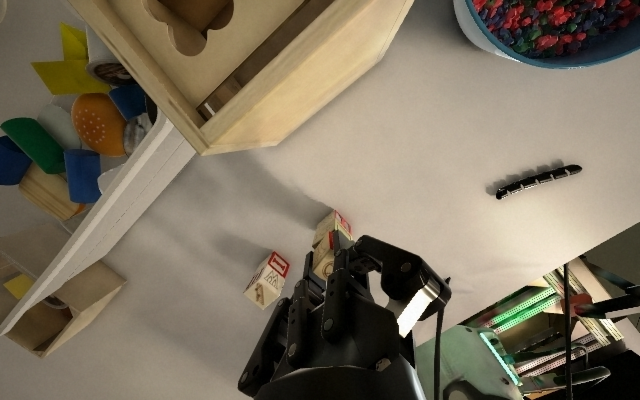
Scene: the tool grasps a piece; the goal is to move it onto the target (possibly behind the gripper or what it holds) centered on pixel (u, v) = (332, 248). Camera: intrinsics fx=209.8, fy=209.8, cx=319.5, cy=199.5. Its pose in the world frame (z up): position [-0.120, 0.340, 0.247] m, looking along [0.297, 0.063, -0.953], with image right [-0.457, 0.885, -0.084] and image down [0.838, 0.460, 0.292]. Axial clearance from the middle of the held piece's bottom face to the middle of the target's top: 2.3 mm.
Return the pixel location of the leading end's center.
(332, 249)
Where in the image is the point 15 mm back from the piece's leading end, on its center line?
(333, 258)
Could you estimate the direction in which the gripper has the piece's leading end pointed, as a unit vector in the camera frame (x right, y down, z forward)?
[0.01, -0.34, 0.94]
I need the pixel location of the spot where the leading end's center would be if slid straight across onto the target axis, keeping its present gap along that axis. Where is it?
(332, 249)
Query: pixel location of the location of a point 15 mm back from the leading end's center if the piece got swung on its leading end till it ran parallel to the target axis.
(332, 257)
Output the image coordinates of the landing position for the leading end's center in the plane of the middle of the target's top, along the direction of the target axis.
(332, 247)
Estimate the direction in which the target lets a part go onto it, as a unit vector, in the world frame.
[0.00, 0.00, -1.00]
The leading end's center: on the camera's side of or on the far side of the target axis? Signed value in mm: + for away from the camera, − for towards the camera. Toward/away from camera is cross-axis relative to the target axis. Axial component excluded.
-0.4
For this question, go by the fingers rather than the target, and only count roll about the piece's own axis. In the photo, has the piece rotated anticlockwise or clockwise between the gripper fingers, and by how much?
It has rotated 13.7° anticlockwise between the fingers.
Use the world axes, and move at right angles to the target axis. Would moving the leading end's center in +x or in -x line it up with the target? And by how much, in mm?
+x, 0.4 mm
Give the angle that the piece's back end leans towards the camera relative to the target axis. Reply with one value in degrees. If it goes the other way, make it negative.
-3.1
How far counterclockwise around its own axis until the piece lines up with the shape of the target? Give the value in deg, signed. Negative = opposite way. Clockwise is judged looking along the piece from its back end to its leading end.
-15.2
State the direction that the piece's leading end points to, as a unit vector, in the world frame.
[-0.01, -0.09, -1.00]
